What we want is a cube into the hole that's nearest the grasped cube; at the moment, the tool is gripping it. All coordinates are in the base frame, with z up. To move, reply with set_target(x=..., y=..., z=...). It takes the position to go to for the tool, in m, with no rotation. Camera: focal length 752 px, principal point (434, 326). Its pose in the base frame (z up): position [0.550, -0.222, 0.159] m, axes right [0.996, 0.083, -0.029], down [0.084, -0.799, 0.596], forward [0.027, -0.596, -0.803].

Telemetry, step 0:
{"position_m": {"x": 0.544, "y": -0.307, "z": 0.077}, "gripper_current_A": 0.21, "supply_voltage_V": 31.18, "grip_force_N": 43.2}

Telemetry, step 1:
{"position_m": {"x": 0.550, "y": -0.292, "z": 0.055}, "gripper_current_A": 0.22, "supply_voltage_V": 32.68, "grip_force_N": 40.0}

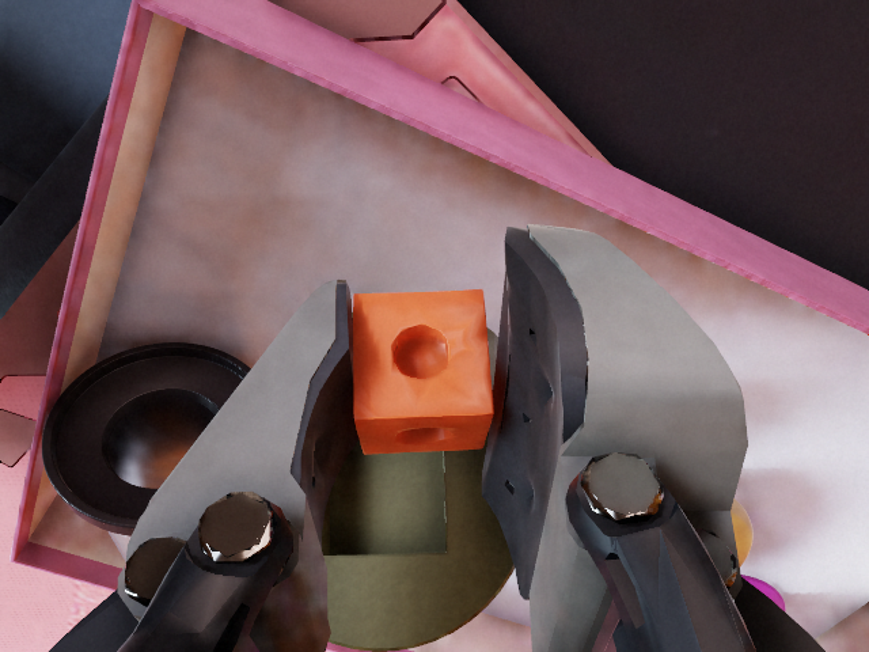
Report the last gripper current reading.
0.22 A
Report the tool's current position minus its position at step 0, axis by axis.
{"x": 0.006, "y": 0.015, "z": -0.022}
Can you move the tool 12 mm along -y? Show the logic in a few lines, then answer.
Now at {"x": 0.550, "y": -0.292, "z": 0.055}
Move by {"x": 0.000, "y": -0.012, "z": 0.000}
x: 0.550 + 0.000 = 0.550
y: -0.292 - 0.012 = -0.304
z: 0.055 + 0.000 = 0.055
So: set_target(x=0.550, y=-0.304, z=0.055)
